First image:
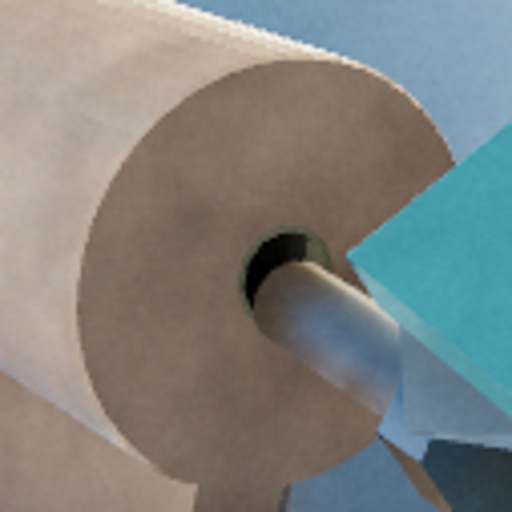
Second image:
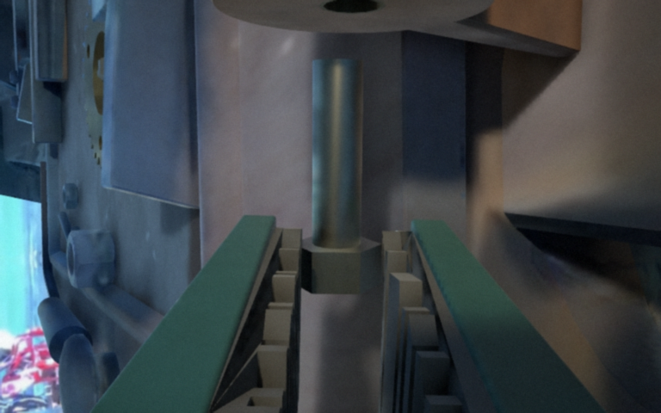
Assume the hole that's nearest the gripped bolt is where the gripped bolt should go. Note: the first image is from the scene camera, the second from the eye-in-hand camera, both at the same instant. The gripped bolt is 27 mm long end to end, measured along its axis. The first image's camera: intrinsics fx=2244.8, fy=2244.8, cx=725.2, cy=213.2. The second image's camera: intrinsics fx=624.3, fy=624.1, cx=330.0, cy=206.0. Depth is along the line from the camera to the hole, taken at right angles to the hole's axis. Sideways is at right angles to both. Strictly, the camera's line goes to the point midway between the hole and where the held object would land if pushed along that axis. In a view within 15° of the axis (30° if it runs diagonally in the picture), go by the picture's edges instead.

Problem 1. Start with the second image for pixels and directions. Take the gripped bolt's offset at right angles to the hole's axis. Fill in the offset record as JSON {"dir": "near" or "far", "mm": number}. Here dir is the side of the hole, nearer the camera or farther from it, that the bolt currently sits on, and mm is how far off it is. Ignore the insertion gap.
{"dir": "far", "mm": 2.2}
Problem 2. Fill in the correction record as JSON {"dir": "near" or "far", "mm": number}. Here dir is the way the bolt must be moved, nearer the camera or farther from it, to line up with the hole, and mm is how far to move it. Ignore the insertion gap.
{"dir": "near", "mm": 2.2}
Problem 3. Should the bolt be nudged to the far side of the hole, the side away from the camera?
No
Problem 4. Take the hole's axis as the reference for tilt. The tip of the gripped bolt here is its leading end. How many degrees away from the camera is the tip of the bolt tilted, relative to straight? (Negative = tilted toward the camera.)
-4°
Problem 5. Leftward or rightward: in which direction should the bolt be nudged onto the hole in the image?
Rightward
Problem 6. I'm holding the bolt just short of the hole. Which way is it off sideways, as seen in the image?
Left.
